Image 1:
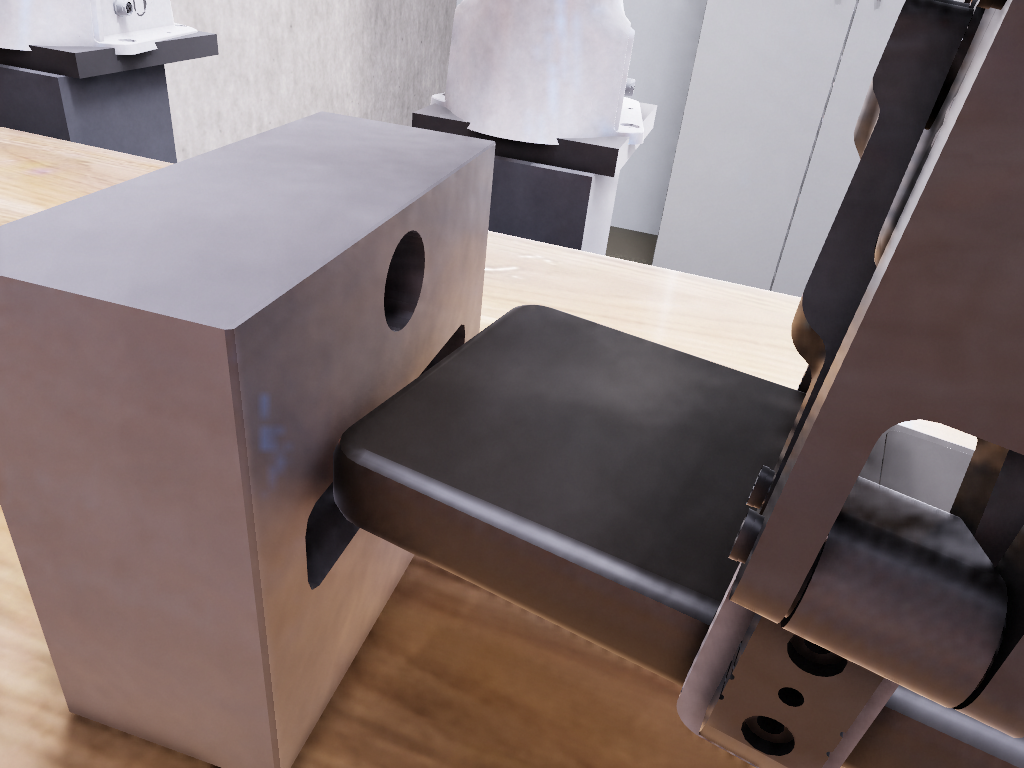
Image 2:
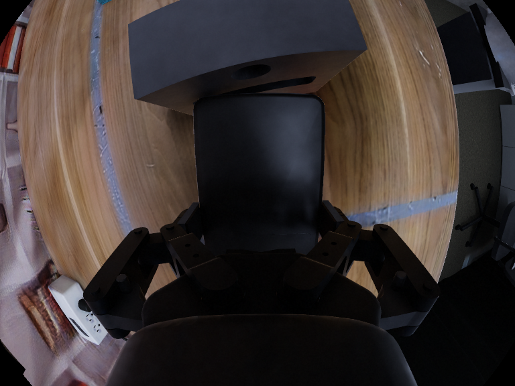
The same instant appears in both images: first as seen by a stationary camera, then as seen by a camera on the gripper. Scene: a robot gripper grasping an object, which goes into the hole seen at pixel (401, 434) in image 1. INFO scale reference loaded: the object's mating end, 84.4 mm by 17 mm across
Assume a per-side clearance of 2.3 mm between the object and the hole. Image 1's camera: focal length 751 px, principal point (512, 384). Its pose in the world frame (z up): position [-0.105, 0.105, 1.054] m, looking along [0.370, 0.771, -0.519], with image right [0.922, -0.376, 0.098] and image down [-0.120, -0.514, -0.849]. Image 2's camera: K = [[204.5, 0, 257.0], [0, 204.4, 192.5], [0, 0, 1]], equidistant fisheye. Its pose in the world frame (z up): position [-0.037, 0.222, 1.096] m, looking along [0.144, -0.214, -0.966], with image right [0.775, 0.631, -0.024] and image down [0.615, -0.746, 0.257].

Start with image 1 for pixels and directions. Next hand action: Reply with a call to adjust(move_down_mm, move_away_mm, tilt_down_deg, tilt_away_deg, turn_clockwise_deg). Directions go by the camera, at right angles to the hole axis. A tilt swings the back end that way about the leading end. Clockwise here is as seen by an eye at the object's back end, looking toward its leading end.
adjust(13.2, 7.1, -8, 8, -1)
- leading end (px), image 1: (436, 384)
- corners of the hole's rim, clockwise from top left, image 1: (466, 318), (461, 383), (309, 600), (303, 516)
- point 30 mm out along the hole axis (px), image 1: (522, 465)
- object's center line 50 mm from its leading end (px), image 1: (642, 466)
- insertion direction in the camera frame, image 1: [-0.96, -0.23, 0.19]
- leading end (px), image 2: (258, 94)
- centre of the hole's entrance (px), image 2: (254, 89)
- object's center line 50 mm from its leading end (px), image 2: (260, 170)
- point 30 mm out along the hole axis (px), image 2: (263, 129)
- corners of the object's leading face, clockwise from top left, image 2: (197, 95), (320, 93), (314, 97), (203, 99)
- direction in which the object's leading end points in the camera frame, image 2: [-0.02, -0.96, -0.28]
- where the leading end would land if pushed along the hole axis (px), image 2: (256, 83)
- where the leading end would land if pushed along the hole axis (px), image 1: (406, 377)
